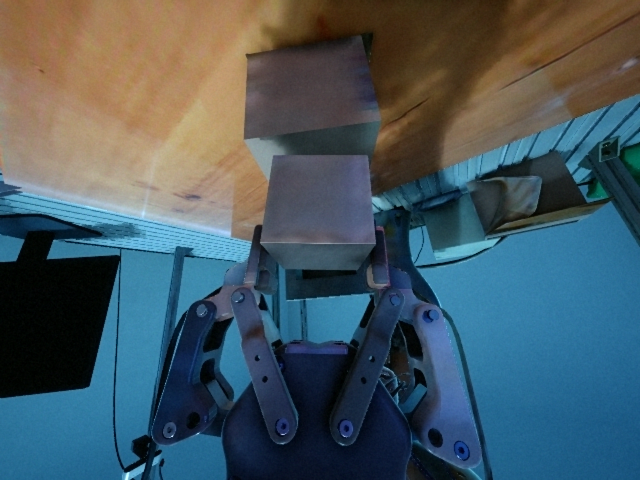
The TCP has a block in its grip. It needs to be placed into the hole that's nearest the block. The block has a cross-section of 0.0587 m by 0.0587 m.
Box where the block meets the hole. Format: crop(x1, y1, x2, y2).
crop(250, 180, 400, 330)
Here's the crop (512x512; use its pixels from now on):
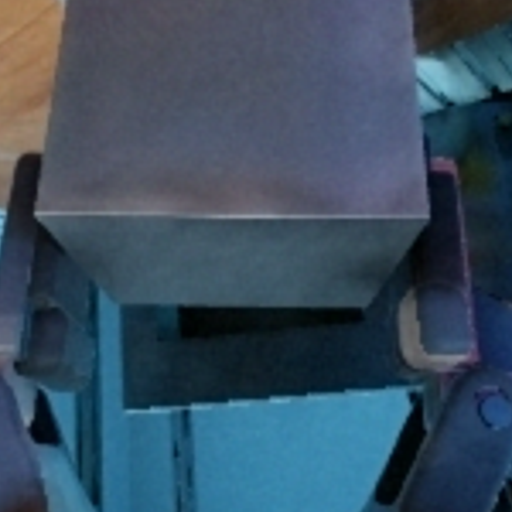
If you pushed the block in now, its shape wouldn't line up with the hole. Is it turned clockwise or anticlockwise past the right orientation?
It's turned clockwise past it.
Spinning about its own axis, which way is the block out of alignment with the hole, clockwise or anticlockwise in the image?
It's out clockwise.
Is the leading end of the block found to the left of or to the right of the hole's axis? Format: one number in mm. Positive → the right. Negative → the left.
2
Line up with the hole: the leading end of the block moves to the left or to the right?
left
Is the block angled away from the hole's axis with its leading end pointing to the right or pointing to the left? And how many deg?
6 deg left
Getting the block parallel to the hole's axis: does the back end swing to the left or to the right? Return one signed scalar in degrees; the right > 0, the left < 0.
-6
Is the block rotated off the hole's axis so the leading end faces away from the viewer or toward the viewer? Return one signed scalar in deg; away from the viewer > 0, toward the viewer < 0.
-3
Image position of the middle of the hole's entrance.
[250, 231]
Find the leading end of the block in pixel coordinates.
[242, 190]
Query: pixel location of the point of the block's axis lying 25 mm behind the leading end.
[239, 144]
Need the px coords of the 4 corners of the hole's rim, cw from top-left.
[148, 151], [337, 128], [364, 321], [156, 341]
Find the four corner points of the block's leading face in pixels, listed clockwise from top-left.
[134, 87], [355, 88], [367, 309], [113, 304]
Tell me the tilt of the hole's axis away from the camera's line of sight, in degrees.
16
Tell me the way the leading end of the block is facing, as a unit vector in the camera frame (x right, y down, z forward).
[0.02, 0.37, 0.93]
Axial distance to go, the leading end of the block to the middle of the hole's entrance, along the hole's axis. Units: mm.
Can't tell exactly at this size: about 30 to 51 mm. A closer look would settle it.
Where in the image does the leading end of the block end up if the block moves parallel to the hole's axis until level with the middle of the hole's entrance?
[256, 230]
